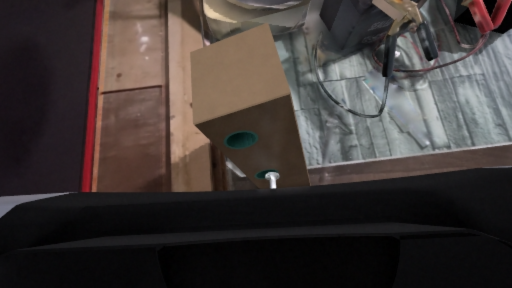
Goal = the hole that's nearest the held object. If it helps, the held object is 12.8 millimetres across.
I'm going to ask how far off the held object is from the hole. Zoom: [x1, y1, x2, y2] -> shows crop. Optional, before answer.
[210, 140, 310, 240]
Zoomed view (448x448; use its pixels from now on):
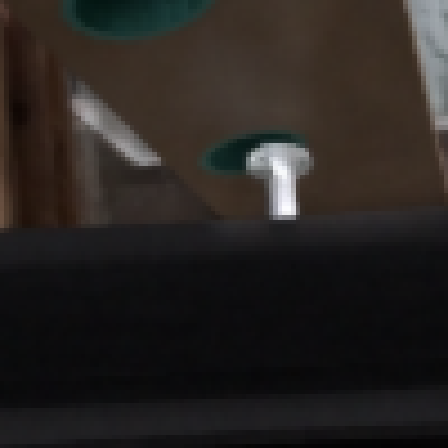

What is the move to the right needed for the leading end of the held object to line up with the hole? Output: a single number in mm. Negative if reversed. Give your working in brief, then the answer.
Leading end at [278, 158], hole at [253, 153]
Gap along the axis ≈ 1.9 mm
Pushed straight in, it lands at [276, 147]
Its miss has a component of 23.8 px to the right
Scale that way ≈ 6.26 px/mm
Offset = 23.8 / 6.26 = 3.8 mm
Answer: -3.8
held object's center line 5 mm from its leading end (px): [280, 187]
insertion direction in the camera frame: [-0.17, -0.86, 0.48]
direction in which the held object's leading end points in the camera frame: [-0.02, -0.81, 0.58]
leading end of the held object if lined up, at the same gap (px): [255, 164]
